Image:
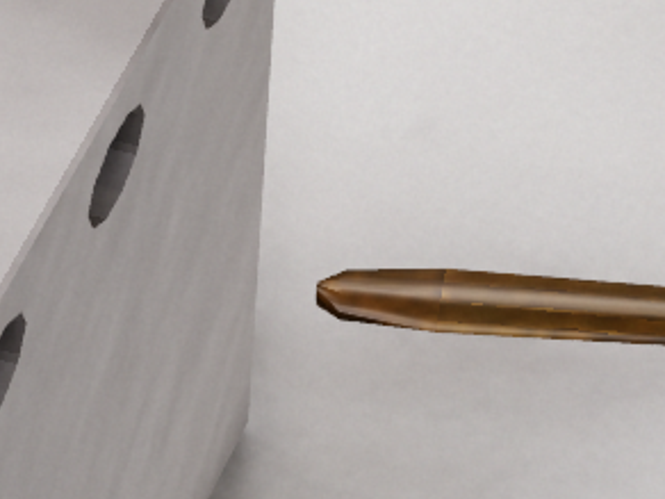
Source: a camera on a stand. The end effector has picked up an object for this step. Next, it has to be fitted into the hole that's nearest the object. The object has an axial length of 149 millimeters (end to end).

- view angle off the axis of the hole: 76°
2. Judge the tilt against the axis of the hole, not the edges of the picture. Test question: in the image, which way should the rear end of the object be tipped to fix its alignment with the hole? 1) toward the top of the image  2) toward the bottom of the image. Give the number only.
2
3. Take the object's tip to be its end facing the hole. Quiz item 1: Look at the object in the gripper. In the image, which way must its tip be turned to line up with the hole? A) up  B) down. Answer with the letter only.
A
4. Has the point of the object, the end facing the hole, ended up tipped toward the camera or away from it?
Toward the camera
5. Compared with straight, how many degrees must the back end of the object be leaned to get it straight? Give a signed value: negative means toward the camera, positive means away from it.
-6°
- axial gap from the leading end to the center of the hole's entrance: 16 mm
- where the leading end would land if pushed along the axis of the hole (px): (115, 244)
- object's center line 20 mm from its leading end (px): (573, 309)
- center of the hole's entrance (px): (116, 167)
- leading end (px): (316, 293)
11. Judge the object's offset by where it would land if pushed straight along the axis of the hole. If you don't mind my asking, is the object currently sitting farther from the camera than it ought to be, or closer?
farther
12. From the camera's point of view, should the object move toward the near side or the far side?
Toward the near side.
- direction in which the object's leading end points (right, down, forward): [-1.00, -0.06, 0.04]
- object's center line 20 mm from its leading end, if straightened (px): (563, 353)
